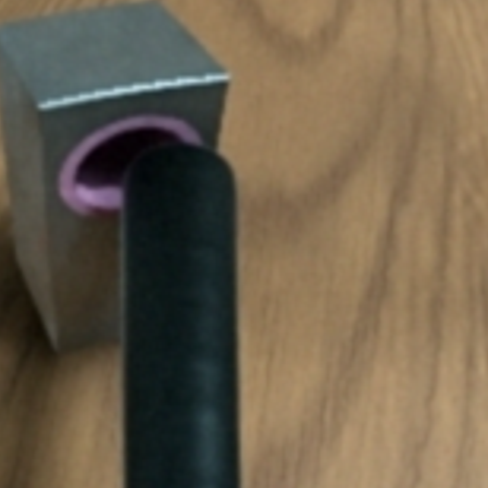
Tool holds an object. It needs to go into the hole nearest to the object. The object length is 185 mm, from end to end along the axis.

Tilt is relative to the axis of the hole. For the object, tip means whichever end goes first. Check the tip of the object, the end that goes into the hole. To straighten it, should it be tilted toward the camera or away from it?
Toward the camera
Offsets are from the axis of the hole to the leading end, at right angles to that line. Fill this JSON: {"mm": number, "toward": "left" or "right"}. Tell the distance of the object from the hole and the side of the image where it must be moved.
{"mm": 7.0, "toward": "left"}
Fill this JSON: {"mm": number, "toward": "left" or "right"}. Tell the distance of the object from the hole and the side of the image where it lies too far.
{"mm": 7.0, "toward": "right"}
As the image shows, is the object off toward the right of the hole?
Yes
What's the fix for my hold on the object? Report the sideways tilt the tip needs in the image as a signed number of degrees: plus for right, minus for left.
-20°
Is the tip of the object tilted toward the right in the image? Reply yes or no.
yes
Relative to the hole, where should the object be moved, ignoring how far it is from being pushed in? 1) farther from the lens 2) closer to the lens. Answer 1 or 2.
2
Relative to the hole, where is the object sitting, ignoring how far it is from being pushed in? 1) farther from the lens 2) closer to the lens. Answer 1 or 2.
1
